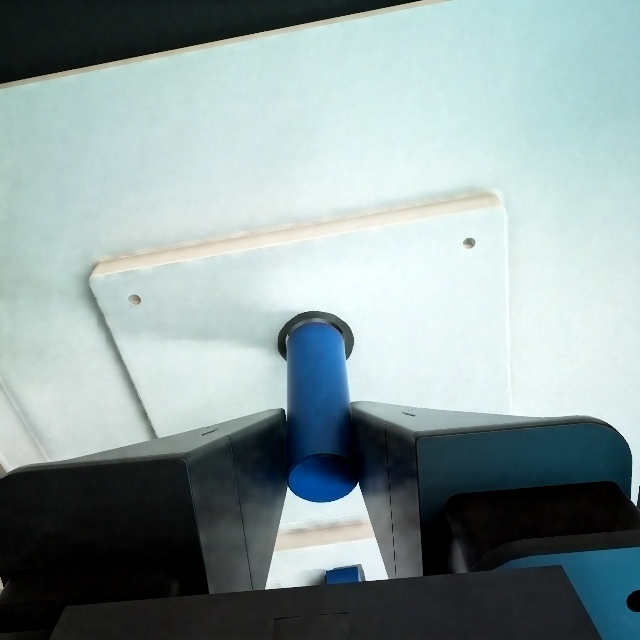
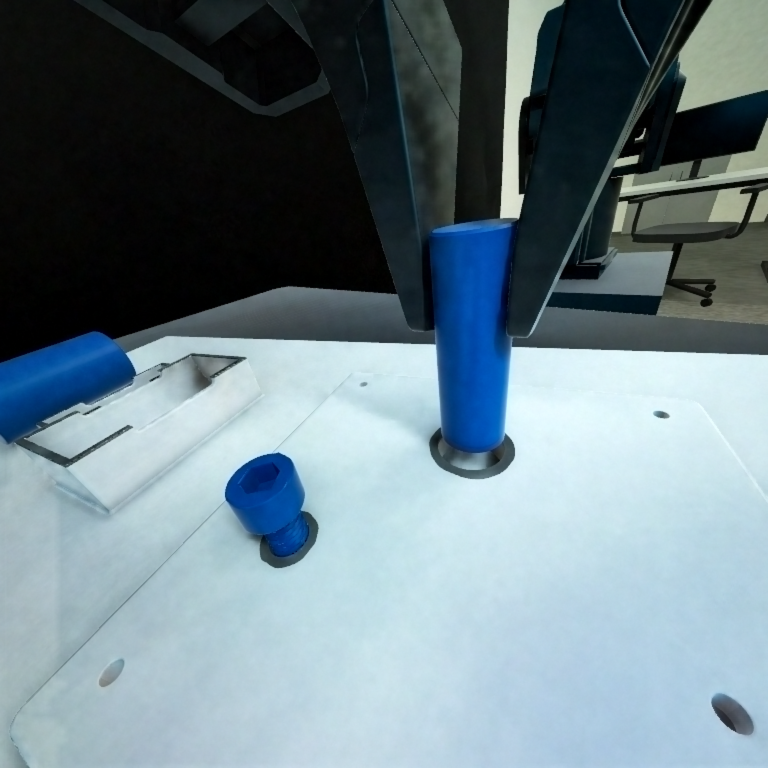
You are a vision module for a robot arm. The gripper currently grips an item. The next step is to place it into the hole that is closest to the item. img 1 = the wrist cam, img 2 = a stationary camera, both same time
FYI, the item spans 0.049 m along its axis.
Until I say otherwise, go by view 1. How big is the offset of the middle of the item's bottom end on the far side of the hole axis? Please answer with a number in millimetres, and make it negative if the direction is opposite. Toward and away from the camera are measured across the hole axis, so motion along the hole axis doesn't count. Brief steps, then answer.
View 1: leading end at [315, 344], hole at [315, 342]
View 2: leading end at [472, 432], hole at [470, 445]
Let g be the gap along the axis, d the offset away from view 1's camera, and s the offset to the right in view 1
s ≈ -0.1 mm
In view 1 it looks 0.4 mm out along the axis: 0.6 g + 0.8 d = 0.4
In view 2 it looks 3.4 mm out along the axis: 0.73 g - 0.65 d - 0.22 s = 3.4
Solving: g = 3.0 mm, d = -1.8 mm
So: -1.8
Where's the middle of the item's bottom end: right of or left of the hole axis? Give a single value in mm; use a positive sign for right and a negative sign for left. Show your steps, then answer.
Leading end at [315, 344], hole at [315, 342]
Gap along the axis ≈ 3.0 mm
Pushed straight in, it lands at [315, 337]
Its miss has a component of 0.3 px left
Scale that way ≈ 3.51 px/mm
Offset = 0.3 / 3.51 = 0.1 mm
So: -0.1
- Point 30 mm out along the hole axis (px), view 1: [318, 415]
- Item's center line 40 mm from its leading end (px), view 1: [320, 449]
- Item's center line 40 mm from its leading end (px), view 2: [472, 278]
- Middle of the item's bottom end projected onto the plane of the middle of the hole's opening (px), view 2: [472, 441]
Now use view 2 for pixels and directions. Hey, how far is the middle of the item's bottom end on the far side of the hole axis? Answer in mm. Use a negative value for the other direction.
1.7
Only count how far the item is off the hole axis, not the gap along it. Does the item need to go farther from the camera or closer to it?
Closer to the camera, by 1.7 mm.
